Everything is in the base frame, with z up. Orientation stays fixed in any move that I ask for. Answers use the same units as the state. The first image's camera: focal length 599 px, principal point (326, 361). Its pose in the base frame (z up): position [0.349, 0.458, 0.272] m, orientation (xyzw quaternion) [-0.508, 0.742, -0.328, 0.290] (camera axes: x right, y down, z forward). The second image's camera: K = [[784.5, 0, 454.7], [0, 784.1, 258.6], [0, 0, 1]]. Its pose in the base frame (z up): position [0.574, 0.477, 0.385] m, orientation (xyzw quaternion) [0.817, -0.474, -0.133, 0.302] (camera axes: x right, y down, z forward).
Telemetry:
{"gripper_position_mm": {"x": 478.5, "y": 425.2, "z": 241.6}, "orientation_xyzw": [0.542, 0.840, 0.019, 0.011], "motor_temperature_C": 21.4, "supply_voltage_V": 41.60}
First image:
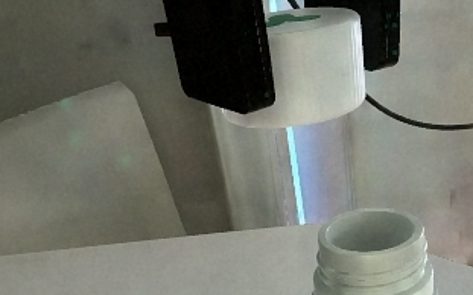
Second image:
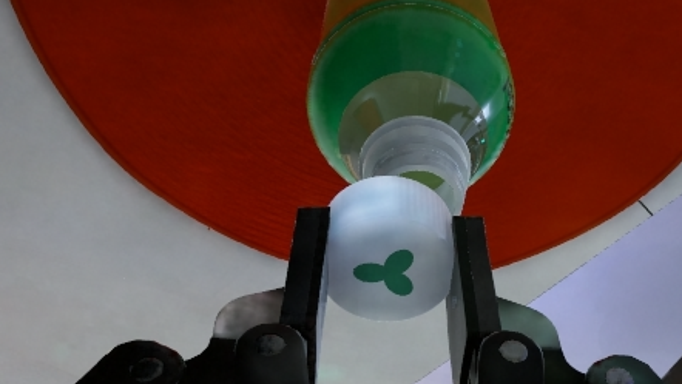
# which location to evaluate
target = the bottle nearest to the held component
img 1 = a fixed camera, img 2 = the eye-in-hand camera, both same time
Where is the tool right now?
{"x": 478.5, "y": 425.2, "z": 241.6}
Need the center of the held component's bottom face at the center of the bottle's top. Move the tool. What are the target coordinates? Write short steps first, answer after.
Now at {"x": 478.5, "y": 425.2, "z": 241.6}
Move by {"x": -7.1, "y": -12.8, "z": -28.7}
x: 478.5 - 7.1 = 471.4
y: 425.2 - 12.8 = 412.4
z: 241.6 - 28.7 = 212.9
So: {"x": 471.4, "y": 412.4, "z": 212.9}
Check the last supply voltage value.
41.60 V
